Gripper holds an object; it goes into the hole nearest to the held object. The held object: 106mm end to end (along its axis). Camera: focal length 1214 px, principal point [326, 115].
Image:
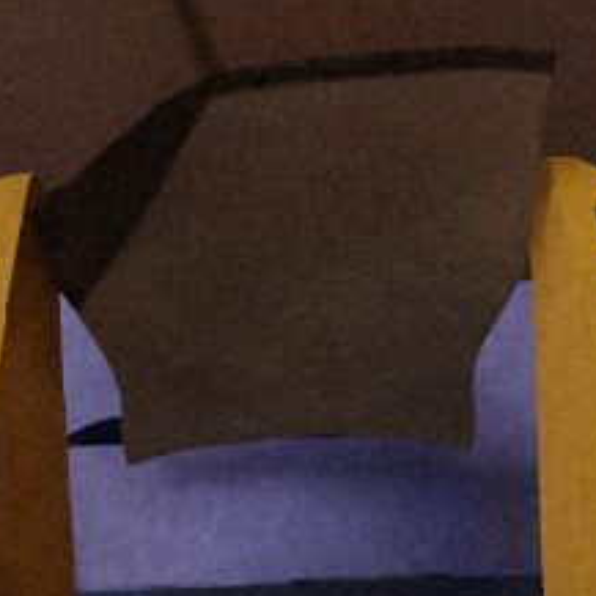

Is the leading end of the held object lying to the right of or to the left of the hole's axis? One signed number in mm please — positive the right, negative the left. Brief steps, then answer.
Leading end at [299, 446], hole at [239, 422]
Gap along the axis ≈ 5.5 mm
Pushed straight in, it lands at [298, 457]
Its miss has a component of 59.5 px to the right
Scale that way ≈ 5.84 px/mm
Offset = 59.5 / 5.84 = 10.2 mm
So: 10.2
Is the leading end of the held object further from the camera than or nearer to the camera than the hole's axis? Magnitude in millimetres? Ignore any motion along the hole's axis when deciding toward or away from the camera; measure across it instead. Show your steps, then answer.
Leading end at [299, 446], hole at [239, 422]
Gap along the axis ≈ 5.5 mm
Pushed straight in, it lands at [298, 457]
Its miss has a component of 35.6 px nearer to the camera
Scale that way ≈ 5.67 px/mm
Offset = 35.6 / 5.67 = 6.3 mm
So: 6.3 mm nearer
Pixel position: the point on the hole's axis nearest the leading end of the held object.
[238, 410]
